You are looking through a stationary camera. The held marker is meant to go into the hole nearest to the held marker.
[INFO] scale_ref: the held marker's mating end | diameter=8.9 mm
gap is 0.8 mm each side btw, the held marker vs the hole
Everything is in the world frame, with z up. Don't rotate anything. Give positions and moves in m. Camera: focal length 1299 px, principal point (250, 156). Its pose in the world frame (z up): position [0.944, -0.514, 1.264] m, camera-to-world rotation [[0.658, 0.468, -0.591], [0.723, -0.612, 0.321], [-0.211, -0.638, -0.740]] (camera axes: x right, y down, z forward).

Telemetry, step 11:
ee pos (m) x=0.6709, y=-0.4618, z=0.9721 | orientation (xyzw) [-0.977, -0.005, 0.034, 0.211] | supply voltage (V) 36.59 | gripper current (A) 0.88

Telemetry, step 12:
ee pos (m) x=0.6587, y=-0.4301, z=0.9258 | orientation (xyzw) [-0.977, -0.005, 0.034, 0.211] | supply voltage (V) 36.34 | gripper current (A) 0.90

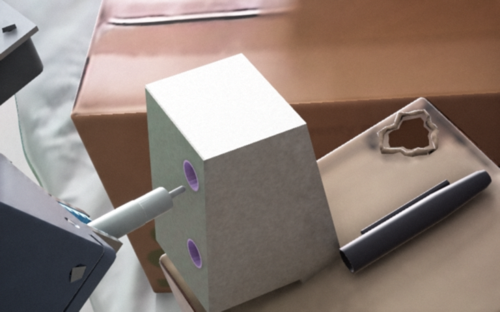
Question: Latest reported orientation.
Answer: [-0.977, -0.005, 0.034, 0.211]

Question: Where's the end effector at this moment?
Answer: x=0.6587, y=-0.4301, z=0.9258

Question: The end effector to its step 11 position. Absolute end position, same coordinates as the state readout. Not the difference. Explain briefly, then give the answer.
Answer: Now at x=0.6587, y=-0.4301, z=0.9258
Move by x=0.0122, y=-0.0317, z=0.0463
x: 0.6587 + 0.0122 = 0.6709
y: -0.4301 - 0.0317 = -0.4618
z: 0.9258 + 0.0463 = 0.9721
So: x=0.6709, y=-0.4618, z=0.9721

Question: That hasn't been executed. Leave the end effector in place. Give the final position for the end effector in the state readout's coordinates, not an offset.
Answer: x=0.6587, y=-0.4301, z=0.9258

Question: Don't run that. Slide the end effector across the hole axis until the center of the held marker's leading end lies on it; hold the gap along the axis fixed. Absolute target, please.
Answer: x=0.6580, y=-0.4289, z=0.9296
